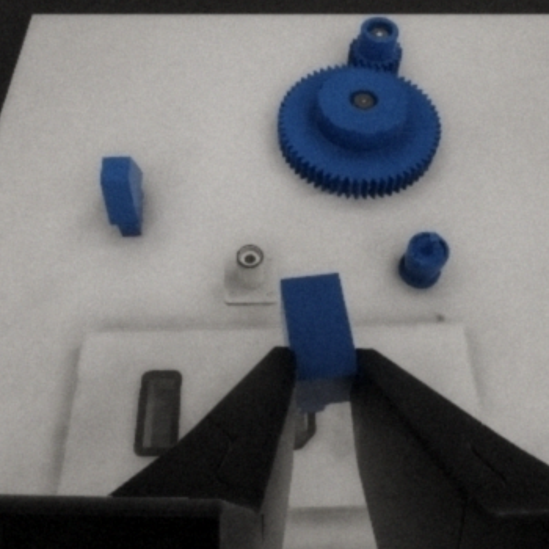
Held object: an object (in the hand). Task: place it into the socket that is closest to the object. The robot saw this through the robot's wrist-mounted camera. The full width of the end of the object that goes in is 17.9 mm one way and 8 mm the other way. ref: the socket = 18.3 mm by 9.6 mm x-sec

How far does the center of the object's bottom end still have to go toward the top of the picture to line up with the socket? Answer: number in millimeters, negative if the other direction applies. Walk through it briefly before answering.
Leading end at [311, 373], socket at [289, 407]
Gap along the axis ≈ 33.8 mm
Pushed straight in, it lands at [304, 411]
Its miss has a component of 4.4 px toward the bottom of the picture
Scale that way ≈ 3.58 px/mm
Offset = 4.4 / 3.58 = 1.2 mm
=> 1.2
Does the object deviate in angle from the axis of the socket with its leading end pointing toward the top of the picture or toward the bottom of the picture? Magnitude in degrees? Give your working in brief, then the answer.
Leading end at [311, 373]
20 mm back along its center line: [316, 339]
If it were straight, that would be at [317, 341]
The difference has a component of 2.2 px toward the top of the picture
At about 4.73 px/mm, that's 2.2 / 4.73 = 0.5 mm
Its top leans asin(0.5 / 20) = 1° that way, so its leading end points toward the bottom of the picture
=> 1 degree down
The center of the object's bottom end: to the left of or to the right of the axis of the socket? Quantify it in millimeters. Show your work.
Leading end at [311, 373], socket at [289, 407]
Gap along the axis ≈ 33.8 mm
Pushed straight in, it lands at [304, 411]
Its miss has a component of 14.9 px to the right
Scale that way ≈ 3.54 px/mm
Offset = 14.9 / 3.54 = 4.2 mm
=> 4.2 mm right
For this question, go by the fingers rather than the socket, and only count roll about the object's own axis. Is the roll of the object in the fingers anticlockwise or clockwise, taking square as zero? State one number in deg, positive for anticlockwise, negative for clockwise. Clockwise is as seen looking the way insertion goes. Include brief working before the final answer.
Across its leading end, its midline runs from [294, 375] to [328, 371]
Square in the fingers, that would run from [294, 373] to [328, 373]
So it's rolled about 8° anticlockwise
=> 8
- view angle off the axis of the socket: 15 degrees
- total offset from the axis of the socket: 4.4 mm
